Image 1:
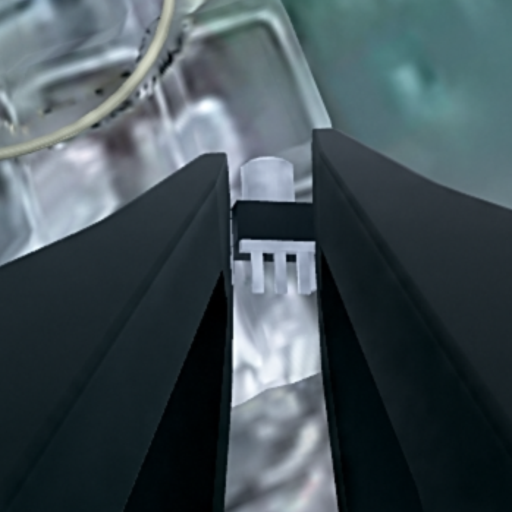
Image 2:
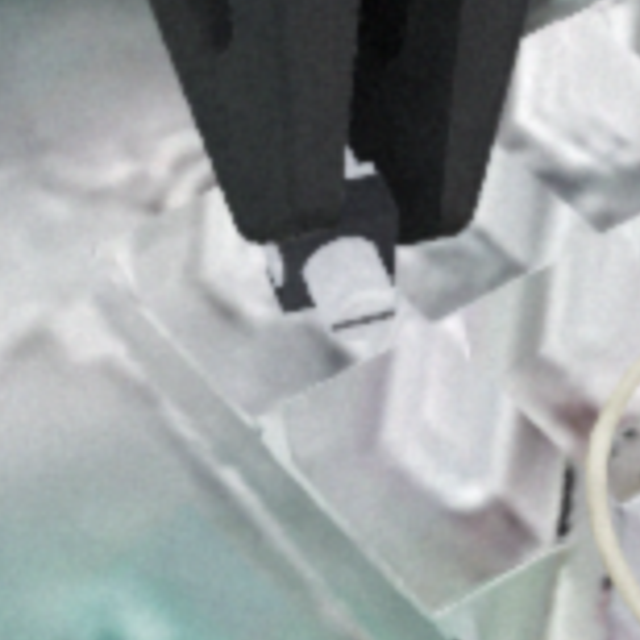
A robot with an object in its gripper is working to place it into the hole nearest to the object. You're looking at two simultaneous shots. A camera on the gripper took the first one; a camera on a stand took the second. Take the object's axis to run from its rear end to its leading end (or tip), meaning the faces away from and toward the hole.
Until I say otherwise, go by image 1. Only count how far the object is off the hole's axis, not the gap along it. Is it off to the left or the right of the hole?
left
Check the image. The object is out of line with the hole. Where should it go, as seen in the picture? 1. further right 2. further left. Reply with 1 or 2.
1
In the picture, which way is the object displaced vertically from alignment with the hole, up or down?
Up
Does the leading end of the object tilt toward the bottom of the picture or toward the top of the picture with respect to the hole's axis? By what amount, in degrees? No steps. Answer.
Down, 5°
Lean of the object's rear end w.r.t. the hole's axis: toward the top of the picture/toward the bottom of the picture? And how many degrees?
Up, 5°
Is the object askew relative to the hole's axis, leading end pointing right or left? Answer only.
Left
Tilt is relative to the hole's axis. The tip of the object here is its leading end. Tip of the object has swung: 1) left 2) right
1
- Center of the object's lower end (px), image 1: (261,242)
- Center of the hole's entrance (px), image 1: (303,262)
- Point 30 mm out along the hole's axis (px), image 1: (363,210)
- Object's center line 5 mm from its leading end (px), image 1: (270,231)
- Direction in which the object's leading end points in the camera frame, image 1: [-0.13, 0.41, 0.90]
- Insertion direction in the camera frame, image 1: [-0.05, 0.34, 0.94]
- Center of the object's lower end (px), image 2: (329,281)
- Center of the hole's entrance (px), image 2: (259,289)
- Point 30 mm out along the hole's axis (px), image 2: (282,2)
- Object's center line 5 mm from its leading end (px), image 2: (331,242)
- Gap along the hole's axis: 1.6 mm
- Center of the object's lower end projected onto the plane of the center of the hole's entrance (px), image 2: (328,294)
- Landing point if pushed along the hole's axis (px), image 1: (259,245)
